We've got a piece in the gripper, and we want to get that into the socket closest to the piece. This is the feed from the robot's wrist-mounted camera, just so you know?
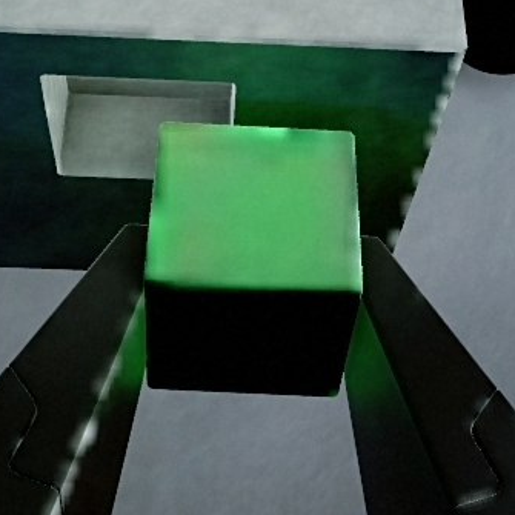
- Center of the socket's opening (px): (141, 132)
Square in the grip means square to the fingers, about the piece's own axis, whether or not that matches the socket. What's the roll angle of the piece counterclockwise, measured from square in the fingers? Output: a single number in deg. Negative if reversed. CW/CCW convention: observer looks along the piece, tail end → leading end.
0
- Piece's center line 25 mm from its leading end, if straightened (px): (249, 345)
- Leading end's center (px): (252, 186)
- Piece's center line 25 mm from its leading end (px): (248, 330)
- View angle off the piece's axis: 50°
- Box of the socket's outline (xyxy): [39, 74, 236, 182]
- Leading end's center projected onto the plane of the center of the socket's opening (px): (252, 134)
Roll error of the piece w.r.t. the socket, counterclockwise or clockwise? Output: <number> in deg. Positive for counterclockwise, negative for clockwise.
0
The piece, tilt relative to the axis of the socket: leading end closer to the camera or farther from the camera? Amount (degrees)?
Farther, 9°
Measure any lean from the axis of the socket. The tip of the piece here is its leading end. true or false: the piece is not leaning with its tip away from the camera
false
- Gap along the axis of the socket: 9.2 mm
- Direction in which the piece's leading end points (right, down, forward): [0.02, -0.75, 0.66]
